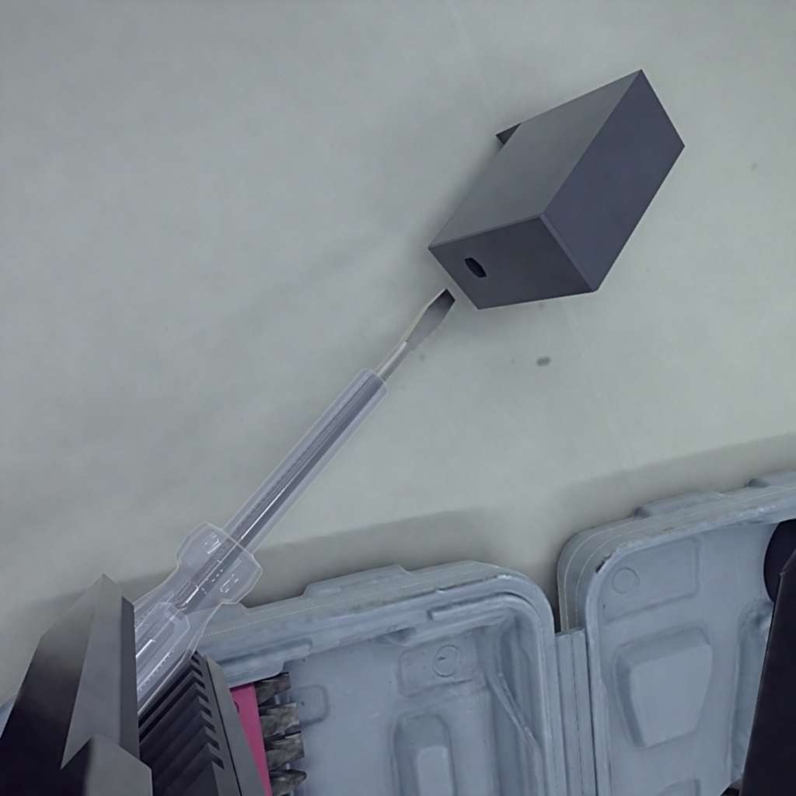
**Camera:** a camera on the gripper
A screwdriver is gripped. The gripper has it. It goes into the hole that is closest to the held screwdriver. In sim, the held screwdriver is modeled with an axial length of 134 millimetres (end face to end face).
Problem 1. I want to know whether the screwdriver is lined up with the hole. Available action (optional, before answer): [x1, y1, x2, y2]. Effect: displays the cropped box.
[340, 230, 520, 410]
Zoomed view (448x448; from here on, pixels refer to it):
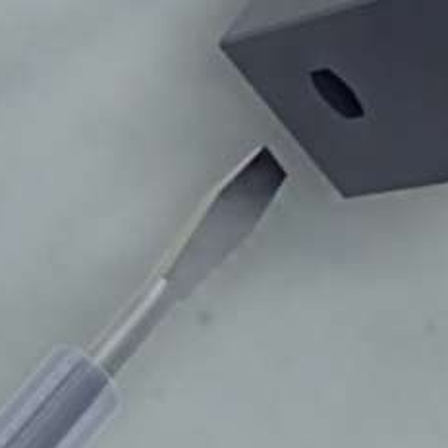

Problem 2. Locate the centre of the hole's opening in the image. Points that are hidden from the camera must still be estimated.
(337, 94)

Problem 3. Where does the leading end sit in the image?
(274, 160)

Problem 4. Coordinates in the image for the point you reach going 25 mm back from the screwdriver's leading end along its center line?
(72, 395)

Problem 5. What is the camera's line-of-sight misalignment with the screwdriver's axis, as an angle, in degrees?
61 deg

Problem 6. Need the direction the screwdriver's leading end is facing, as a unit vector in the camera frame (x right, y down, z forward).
[0.60, -0.72, 0.35]

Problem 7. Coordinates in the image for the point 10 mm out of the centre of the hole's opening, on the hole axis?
(270, 188)

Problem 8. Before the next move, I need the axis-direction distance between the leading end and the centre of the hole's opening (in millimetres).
6.5 mm

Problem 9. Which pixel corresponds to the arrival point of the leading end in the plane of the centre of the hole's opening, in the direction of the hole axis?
(316, 100)

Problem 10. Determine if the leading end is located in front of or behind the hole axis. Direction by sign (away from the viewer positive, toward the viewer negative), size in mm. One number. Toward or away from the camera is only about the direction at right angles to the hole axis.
2.3

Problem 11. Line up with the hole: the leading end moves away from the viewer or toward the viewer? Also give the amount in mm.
toward, 2.3 mm

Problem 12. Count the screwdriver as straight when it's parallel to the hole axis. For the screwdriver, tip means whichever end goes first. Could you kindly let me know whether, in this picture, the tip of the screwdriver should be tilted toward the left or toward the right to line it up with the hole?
The tip should be tilted toward the left.

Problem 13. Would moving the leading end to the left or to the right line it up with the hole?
right

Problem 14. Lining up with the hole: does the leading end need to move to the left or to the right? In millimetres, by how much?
right, 1.0 mm

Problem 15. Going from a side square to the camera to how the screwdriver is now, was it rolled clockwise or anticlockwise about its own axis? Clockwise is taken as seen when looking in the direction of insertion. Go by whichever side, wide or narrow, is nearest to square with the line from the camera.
clockwise
